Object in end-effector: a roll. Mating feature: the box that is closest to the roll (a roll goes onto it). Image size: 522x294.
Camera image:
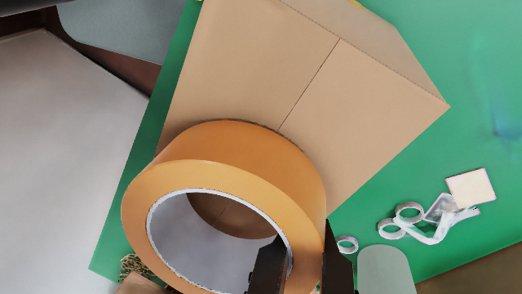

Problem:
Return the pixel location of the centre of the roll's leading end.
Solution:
(239, 197)
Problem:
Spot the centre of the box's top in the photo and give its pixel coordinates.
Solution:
(239, 186)
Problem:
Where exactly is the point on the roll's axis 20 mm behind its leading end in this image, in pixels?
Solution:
(229, 219)
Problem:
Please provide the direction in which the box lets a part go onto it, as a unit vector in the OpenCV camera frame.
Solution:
[0.21, -0.58, 0.79]
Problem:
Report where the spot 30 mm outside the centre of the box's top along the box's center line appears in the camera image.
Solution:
(225, 221)
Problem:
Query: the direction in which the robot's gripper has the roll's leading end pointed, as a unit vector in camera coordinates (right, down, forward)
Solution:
[0.22, -0.50, 0.84]
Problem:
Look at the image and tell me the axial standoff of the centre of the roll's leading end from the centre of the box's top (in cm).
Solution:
0.84
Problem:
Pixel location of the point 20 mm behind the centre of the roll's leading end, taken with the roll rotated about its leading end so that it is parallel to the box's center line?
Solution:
(229, 221)
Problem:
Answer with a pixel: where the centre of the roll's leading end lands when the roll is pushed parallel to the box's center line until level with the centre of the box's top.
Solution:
(242, 188)
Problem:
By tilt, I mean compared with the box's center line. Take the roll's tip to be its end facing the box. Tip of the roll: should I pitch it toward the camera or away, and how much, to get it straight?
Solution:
Toward, 5°
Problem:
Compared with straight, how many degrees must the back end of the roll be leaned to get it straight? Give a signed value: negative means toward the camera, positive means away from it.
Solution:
+5°
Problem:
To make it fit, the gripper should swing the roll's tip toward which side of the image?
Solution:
Left
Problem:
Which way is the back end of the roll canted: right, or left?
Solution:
It's canted left.
